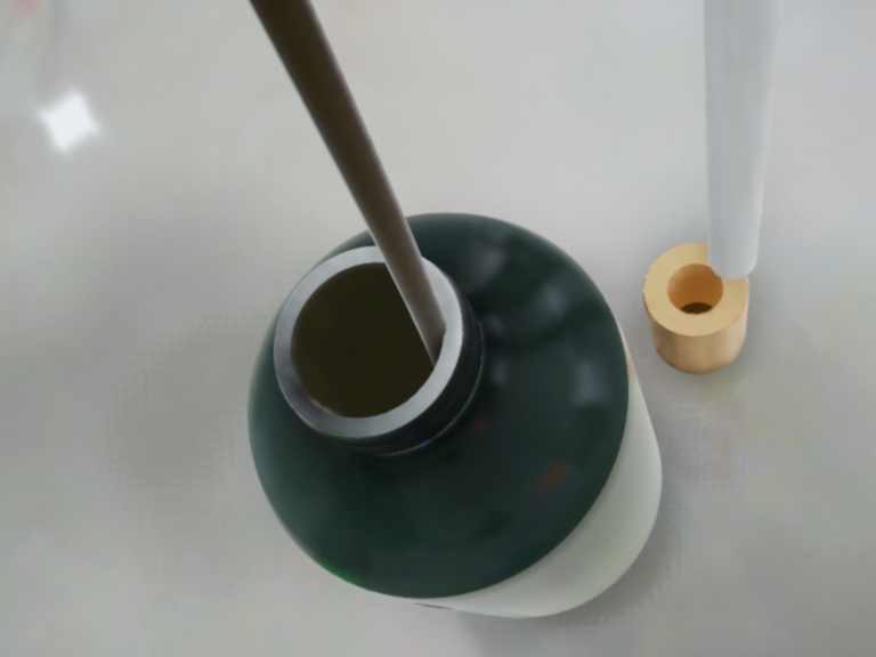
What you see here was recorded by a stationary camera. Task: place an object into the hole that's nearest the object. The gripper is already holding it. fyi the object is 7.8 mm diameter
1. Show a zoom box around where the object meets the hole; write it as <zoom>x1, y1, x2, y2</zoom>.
<zoom>550, 150, 800, 400</zoom>
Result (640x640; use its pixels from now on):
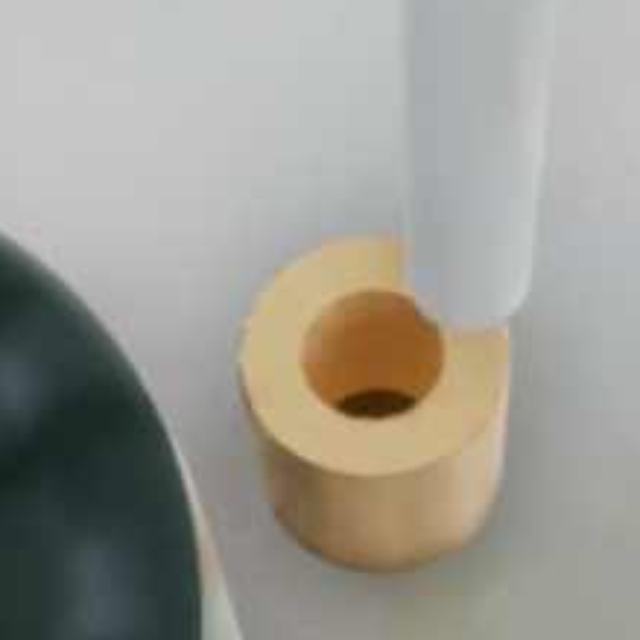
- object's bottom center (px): (468, 281)
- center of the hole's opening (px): (372, 353)
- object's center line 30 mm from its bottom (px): (476, 62)
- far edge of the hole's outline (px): (371, 289)
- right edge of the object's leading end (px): (530, 278)
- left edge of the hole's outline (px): (299, 356)
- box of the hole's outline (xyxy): [300, 290, 444, 418]
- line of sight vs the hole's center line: 21.7°
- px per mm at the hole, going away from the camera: 11.7
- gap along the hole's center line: 24.7 mm
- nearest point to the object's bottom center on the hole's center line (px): (362, 222)
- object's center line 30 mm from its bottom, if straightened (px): (475, 66)
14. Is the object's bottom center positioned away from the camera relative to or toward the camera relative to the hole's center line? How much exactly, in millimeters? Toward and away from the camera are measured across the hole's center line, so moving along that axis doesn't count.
toward, 4.7 mm
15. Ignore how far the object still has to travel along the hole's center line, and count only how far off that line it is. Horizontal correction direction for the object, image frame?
left
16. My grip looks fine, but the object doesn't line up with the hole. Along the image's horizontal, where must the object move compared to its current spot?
To the left of it.
